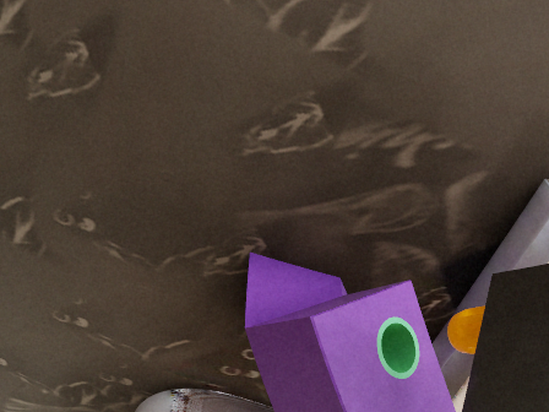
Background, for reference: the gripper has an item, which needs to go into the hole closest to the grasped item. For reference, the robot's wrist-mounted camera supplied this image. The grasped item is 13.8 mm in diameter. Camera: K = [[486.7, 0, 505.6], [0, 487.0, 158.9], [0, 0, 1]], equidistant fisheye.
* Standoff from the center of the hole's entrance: 27.0 mm
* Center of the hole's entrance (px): (399, 347)
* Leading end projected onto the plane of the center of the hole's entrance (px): (390, 344)
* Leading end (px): (455, 333)
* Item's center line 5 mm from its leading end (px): (468, 331)
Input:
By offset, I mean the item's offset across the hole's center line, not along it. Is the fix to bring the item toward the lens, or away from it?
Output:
Away from the lens, 4.1 mm.
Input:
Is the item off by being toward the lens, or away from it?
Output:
Toward the lens, 4.1 mm.
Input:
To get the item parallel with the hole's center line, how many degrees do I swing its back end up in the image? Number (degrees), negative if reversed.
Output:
+1
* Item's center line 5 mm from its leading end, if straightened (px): (468, 331)
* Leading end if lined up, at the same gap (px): (463, 338)
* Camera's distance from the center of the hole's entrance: 17.1 cm
